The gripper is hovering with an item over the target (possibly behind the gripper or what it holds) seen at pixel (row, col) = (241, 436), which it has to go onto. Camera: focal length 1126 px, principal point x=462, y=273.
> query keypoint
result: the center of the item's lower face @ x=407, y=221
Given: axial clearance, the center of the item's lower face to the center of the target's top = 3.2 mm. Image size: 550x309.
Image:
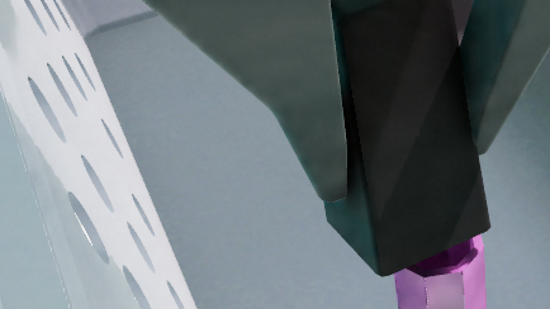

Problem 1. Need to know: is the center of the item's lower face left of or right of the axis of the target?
Left
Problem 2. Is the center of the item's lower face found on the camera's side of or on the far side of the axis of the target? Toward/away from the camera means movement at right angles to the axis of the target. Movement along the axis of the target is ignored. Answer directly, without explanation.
Far side
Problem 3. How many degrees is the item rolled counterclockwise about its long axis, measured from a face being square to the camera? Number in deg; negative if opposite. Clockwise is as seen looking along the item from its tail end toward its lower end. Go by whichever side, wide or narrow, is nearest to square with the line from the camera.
24
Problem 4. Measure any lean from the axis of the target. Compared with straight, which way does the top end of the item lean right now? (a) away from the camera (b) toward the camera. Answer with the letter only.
a
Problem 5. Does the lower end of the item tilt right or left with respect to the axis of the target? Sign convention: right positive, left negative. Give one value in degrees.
2
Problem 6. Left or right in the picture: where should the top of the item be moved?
Right
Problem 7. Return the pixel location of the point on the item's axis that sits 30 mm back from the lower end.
x=377, y=47
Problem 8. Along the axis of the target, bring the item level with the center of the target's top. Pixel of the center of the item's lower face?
x=408, y=236
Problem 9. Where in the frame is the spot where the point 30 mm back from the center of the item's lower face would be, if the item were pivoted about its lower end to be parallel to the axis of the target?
x=389, y=65
